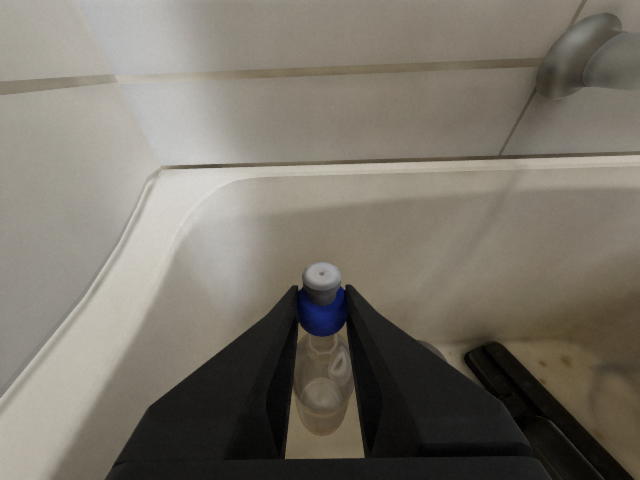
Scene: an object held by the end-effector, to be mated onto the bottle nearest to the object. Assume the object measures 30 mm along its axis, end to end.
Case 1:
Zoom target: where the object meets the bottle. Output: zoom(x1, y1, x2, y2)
zoom(260, 270, 410, 420)
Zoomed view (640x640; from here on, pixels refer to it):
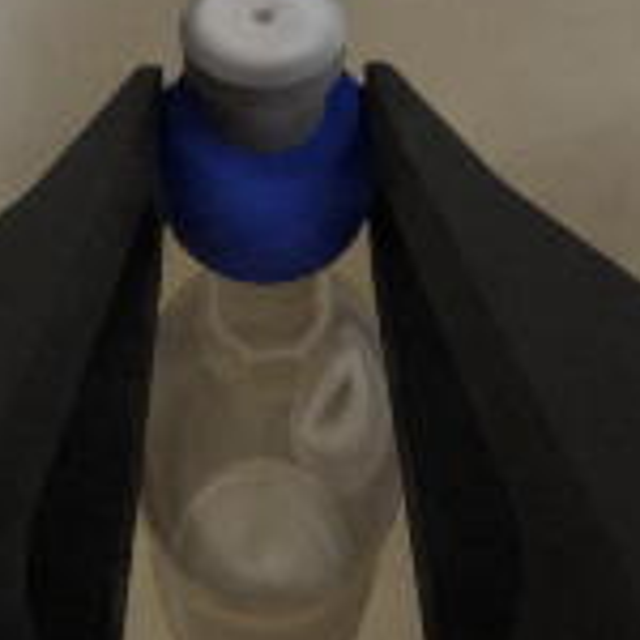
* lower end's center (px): x=265, y=186
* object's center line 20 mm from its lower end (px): x=263, y=79
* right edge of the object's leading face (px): x=369, y=187
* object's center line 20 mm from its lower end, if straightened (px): x=266, y=94
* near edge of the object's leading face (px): x=263, y=284
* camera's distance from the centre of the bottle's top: 16.3 cm
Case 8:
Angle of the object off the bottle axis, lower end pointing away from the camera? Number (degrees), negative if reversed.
-6.0
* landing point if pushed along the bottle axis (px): x=264, y=326
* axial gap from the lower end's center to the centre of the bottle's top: 42 mm
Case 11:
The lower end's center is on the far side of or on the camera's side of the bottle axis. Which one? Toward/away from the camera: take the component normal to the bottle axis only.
camera's side
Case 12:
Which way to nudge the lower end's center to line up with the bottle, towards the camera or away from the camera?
away
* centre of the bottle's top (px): x=268, y=295
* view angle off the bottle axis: 23.8°
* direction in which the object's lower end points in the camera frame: [0.02, 0.82, 0.57]
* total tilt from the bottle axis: 6.1°
